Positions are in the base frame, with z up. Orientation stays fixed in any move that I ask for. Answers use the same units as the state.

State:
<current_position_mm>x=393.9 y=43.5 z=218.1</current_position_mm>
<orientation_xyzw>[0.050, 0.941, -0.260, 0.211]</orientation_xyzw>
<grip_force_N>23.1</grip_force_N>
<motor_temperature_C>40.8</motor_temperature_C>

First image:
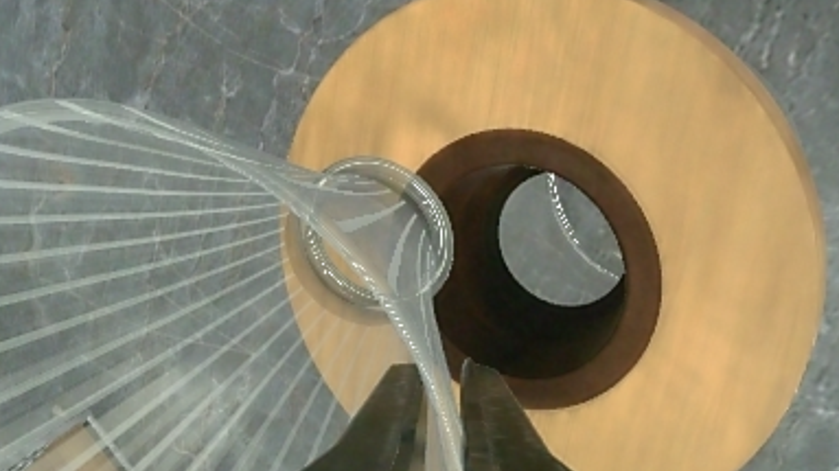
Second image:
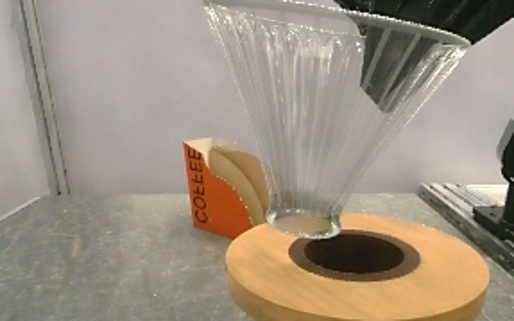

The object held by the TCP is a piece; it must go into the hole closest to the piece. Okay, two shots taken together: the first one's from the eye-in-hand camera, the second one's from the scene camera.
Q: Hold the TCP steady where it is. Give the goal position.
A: x=393.9 y=43.5 z=218.1

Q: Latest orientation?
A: [0.050, 0.941, -0.260, 0.211]
